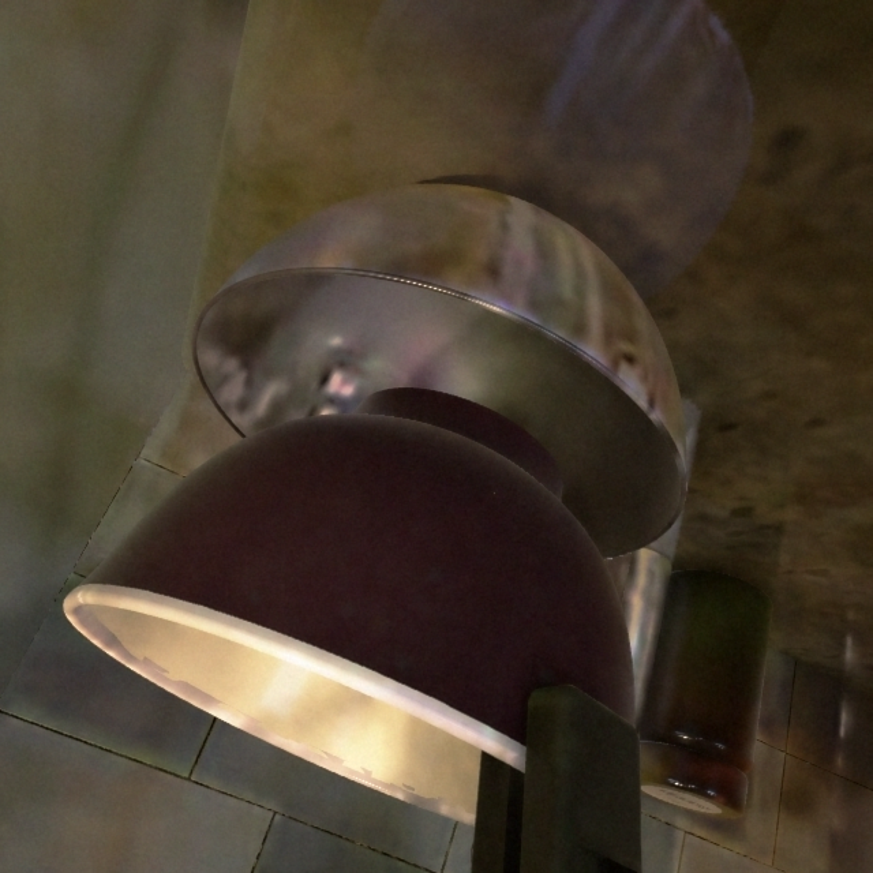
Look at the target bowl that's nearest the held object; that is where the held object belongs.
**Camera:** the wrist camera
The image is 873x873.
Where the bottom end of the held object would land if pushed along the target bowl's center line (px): x=459, y=446
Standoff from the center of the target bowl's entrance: 2.9 mm
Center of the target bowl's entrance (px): x=427, y=448
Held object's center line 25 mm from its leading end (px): x=416, y=550
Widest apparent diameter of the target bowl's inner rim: 508 px
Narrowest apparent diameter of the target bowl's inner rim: 235 px
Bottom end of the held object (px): x=456, y=456
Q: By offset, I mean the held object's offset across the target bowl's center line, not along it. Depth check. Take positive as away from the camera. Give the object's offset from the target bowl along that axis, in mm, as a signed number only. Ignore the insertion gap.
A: -6.7
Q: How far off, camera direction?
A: 6.7 mm too close to the camera.
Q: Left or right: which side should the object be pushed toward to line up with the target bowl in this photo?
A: left
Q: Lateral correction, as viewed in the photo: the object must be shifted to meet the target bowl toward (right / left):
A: Left
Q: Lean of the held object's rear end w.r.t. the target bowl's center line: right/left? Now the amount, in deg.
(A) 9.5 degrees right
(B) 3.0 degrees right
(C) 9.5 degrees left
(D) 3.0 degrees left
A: D
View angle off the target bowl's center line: 63.5 degrees
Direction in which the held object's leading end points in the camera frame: [0.35, -0.80, 0.48]
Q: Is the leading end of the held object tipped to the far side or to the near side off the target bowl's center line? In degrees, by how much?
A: 1.3 degrees to the far side
